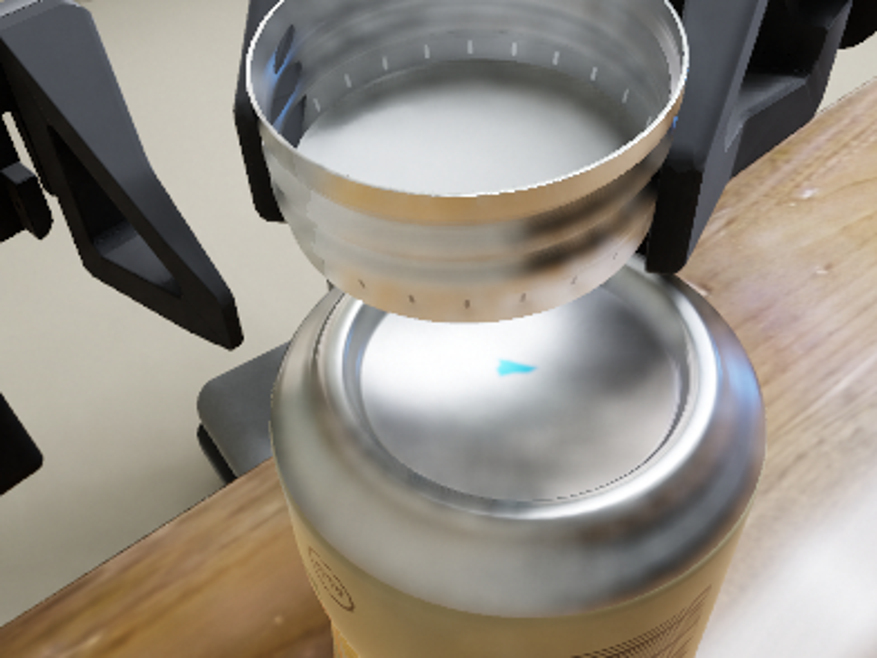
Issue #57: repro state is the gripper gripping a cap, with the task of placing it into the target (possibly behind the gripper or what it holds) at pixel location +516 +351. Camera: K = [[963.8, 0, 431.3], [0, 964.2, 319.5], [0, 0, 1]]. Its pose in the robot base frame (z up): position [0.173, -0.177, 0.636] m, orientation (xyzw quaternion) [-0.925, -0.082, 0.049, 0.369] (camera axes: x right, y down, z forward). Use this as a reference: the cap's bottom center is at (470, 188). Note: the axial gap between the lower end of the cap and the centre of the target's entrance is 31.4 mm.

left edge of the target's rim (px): (344, 346)
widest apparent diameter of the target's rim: 348 px
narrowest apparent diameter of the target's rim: 260 px
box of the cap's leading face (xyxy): [288, 76, 656, 330]
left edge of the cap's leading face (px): (289, 188)
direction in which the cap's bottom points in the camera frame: [0.06, 0.63, 0.77]
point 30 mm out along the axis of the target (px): (526, 163)
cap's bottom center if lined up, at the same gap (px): (526, 152)
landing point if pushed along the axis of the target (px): (470, 386)

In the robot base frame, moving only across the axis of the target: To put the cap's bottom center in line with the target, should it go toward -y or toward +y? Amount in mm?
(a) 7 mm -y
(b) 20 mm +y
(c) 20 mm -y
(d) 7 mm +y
d

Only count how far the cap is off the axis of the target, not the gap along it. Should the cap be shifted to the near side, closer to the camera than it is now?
No

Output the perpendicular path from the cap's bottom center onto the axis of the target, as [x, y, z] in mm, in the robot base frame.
[4.9, 6.8, 0.0]

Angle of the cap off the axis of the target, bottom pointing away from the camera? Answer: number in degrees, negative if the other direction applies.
4

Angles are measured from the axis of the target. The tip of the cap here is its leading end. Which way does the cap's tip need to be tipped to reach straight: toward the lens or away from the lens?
Toward the lens, by 4°.

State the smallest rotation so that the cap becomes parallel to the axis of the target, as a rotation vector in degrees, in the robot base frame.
[-4, 1, 0]

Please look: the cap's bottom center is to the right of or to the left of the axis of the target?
left

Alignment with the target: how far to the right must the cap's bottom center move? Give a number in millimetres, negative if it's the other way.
6

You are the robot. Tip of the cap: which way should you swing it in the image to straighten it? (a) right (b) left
b
